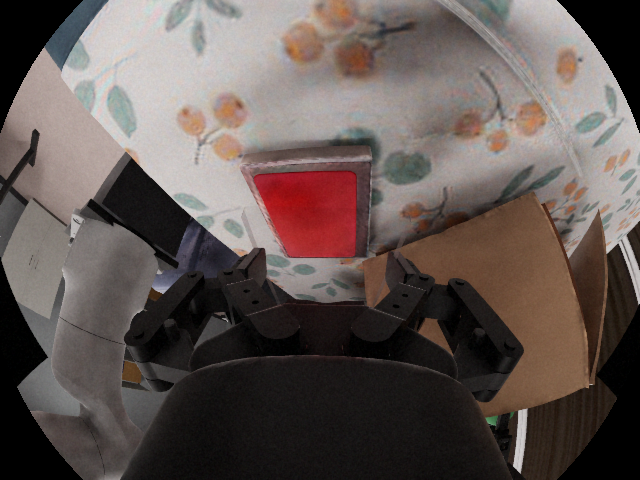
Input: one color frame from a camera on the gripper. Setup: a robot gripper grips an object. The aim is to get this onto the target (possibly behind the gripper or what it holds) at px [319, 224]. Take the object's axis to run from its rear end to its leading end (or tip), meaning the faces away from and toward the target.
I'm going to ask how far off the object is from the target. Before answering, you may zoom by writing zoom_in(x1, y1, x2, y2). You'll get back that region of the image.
zoom_in(200, 110, 470, 380)
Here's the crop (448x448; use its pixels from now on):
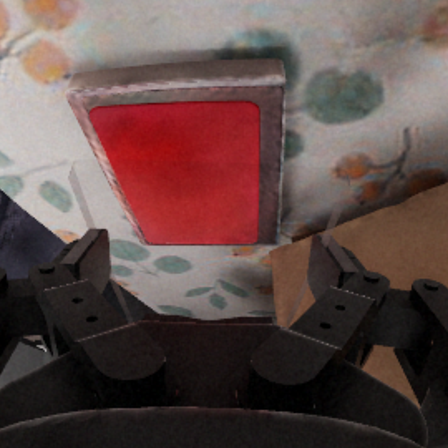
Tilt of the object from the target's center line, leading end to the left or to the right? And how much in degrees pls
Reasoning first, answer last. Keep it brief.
Leading end at [211, 271]
10 mm back along its center line: [210, 293]
If it were straight, that would be at [210, 293]
The difference has a component of 0.3 px to the right
At about 2.49 px/mm, that's 0.3 / 2.49 = 0.1 mm
Its rear end leans asin(0.1 / 10) = 1° that way, so its leading end points to the left
Answer: 1 deg left
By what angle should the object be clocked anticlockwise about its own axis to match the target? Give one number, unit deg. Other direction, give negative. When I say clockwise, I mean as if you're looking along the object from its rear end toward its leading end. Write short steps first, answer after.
Across its leading end, its midline runs from [111, 267] to [311, 273]
Matched to the target, that would run from [113, 271] to [313, 268]
So it's rolled about 6° clockwise
Answer: 6
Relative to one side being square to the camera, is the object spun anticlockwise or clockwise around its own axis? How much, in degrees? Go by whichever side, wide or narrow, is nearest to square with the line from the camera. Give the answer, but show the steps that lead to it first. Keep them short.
Across its leading end, its midline runs from [111, 267] to [311, 273]
Square to the camera, that would run from [111, 267] to [311, 272]
So it's rolled about 1° clockwise
Answer: 1 deg clockwise
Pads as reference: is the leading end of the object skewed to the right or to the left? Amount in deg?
Can't tell exactly from this view: somewhere between 17 deg left and 12 deg right. A closer look or another angle would help.
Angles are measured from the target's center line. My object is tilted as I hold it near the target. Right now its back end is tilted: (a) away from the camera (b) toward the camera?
b
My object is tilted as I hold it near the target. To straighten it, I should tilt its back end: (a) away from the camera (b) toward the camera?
a
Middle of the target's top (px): [198, 189]
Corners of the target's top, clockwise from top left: [76, 99], [292, 87], [274, 246], [145, 247]
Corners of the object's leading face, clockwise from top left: [71, 159], [360, 168], [283, 325], [133, 321]
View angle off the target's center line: 55 deg
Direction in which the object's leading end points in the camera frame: [0.04, -0.80, 0.60]
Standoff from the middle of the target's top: 41.4 mm
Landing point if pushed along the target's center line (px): [214, 189]
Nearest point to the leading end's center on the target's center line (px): [192, 270]
